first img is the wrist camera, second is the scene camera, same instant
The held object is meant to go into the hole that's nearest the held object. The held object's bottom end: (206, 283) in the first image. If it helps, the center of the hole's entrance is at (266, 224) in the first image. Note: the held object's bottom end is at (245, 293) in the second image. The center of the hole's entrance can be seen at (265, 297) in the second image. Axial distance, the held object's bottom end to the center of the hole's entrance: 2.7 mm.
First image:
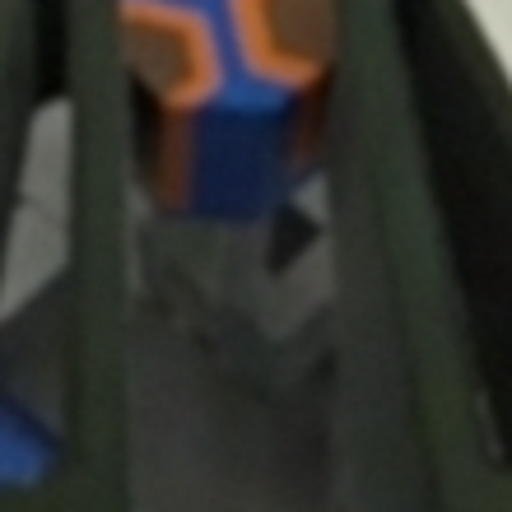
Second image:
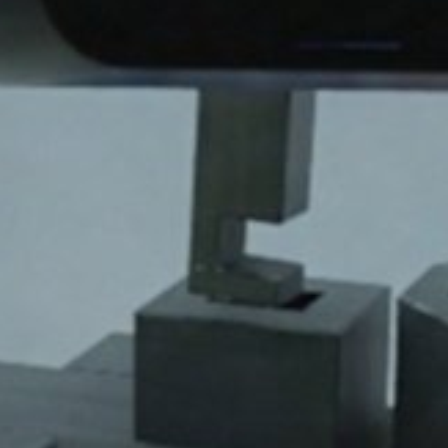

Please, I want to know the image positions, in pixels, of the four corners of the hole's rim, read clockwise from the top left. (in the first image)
(204, 219), (256, 171), (329, 229), (277, 279)

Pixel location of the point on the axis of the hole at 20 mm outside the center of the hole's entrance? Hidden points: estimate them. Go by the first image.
(270, 103)

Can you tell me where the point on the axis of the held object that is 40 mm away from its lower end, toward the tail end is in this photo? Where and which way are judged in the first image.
(223, 20)

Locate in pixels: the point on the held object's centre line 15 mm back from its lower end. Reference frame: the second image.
(256, 112)

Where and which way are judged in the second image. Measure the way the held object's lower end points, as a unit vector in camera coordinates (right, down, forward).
[-0.09, 0.95, 0.29]

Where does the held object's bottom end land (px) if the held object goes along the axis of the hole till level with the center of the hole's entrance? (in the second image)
(244, 325)

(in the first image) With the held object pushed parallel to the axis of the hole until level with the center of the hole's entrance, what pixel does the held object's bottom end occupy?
(206, 297)

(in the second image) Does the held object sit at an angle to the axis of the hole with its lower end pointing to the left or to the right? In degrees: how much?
Left, 3°

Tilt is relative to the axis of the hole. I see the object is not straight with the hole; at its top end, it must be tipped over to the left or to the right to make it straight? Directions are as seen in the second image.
It must be tipped to the left.

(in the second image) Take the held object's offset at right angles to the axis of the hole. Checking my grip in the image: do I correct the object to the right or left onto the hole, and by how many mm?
Right, 1.7 mm

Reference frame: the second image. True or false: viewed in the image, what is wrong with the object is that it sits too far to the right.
False

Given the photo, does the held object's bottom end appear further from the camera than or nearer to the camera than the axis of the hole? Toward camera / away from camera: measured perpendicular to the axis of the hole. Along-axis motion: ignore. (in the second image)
Nearer

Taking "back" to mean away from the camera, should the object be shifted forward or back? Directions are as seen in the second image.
back

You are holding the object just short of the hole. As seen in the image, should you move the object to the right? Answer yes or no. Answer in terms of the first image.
Yes

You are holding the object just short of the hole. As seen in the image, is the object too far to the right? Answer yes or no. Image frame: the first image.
No
